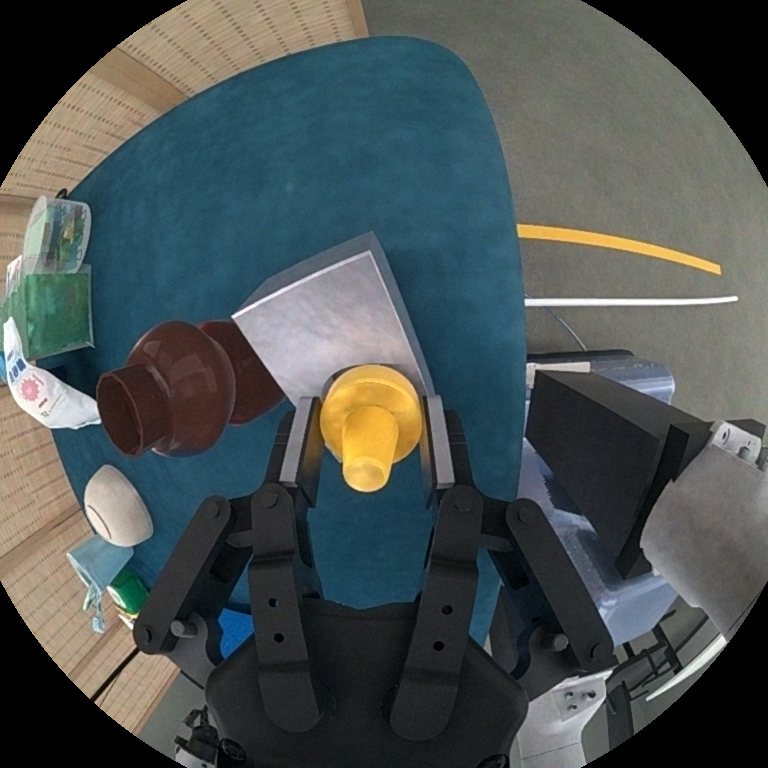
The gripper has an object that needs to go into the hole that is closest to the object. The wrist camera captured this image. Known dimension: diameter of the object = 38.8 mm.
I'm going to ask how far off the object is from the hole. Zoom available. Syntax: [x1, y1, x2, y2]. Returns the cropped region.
[250, 300, 520, 570]
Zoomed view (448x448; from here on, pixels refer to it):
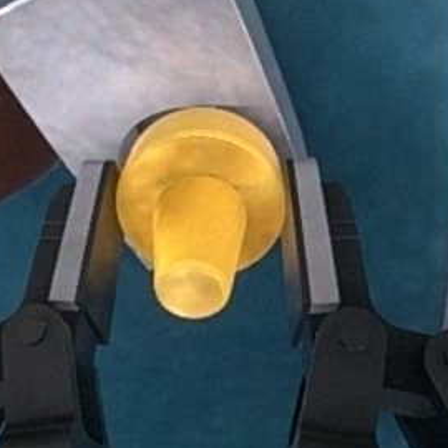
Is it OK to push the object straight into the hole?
Not yet. Tilt the object's rear end 2 degrees right and 15 degrees farther from the camera, pivoting on its leading end. Move the object 3.7 mm left and 3.9 mm farther from the camera. Then slide it straight in.
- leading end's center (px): [203, 177]
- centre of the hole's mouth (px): [189, 167]
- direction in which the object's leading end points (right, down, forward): [0.01, -0.39, 0.92]
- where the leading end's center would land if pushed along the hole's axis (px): [203, 157]
